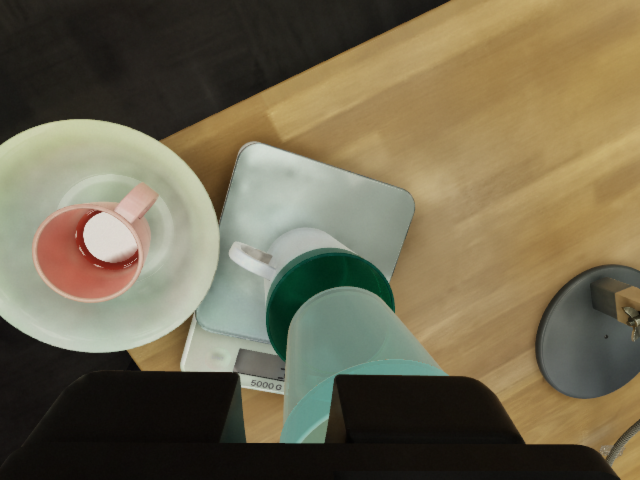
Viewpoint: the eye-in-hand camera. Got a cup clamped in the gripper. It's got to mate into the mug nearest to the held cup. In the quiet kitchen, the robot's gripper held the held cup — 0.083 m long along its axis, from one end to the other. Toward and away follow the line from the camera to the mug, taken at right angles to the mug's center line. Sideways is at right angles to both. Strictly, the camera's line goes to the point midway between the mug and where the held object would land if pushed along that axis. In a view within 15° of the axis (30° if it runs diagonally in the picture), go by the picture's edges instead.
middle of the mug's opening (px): (332, 316)
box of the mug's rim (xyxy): [269, 255, 392, 374]
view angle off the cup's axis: 37°
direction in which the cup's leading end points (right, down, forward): [-0.16, -0.38, 0.91]
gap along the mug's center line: 18.9 mm
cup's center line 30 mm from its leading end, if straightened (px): (356, 360)
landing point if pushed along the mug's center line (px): (332, 317)

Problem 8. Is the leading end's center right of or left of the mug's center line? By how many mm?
left, 0.2 mm

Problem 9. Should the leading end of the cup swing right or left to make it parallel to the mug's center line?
left

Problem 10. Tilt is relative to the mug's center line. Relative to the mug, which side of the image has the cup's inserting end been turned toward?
Right

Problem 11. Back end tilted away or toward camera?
away
